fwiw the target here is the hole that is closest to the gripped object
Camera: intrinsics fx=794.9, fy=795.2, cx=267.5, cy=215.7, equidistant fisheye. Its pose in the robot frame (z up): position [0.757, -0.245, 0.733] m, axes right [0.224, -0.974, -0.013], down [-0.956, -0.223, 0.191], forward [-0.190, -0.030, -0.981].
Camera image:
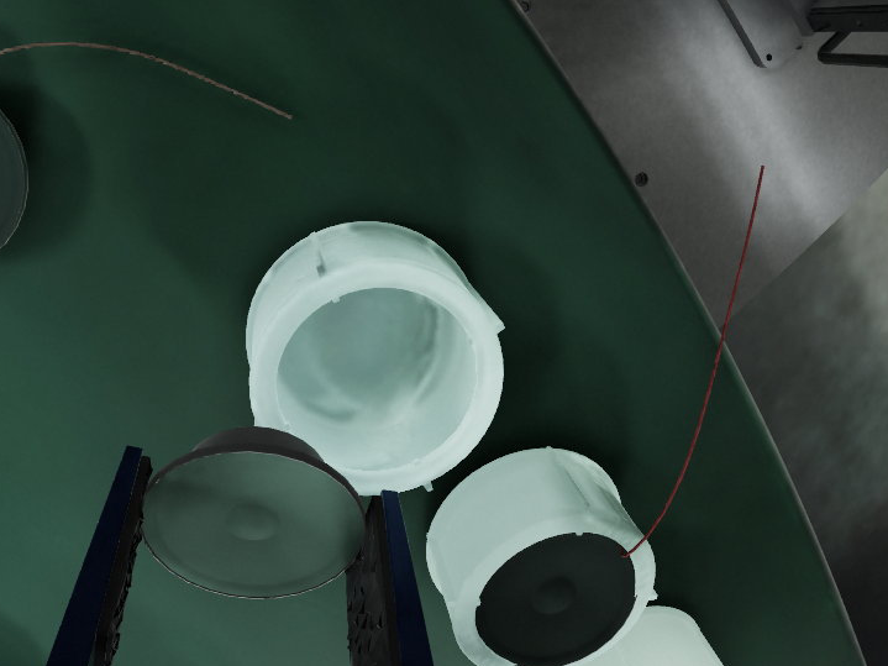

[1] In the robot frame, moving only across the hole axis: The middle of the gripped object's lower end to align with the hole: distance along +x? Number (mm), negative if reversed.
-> +26.6

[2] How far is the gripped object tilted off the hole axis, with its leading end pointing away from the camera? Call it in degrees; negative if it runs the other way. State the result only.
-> -15

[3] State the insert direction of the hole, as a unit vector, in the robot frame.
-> [0.00, 0.00, -1.00]

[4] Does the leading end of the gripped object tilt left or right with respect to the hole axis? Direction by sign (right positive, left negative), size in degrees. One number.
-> +3

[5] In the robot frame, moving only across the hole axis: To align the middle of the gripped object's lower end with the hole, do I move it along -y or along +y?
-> -y

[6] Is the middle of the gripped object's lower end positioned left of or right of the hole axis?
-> left

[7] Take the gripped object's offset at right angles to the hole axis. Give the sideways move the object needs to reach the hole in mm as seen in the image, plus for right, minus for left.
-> +31.7 mm

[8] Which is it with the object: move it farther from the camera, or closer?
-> Move it closer to the camera, 17.1 mm.

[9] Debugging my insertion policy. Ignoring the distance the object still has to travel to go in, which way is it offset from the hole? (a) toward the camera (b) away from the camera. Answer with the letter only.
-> b

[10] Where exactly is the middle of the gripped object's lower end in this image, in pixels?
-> [256, 473]

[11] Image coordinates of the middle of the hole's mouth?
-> [379, 386]

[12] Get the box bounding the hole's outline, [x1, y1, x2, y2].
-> [277, 289, 478, 475]

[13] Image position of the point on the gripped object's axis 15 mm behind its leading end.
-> [252, 517]

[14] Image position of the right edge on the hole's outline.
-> [479, 373]

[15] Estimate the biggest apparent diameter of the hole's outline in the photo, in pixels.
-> 203 px

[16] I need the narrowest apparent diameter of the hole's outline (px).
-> 184 px

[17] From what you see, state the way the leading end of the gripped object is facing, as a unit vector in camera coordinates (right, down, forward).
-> [0.04, -0.44, 0.90]

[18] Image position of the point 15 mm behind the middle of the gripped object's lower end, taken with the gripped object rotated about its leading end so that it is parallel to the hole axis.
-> [254, 505]
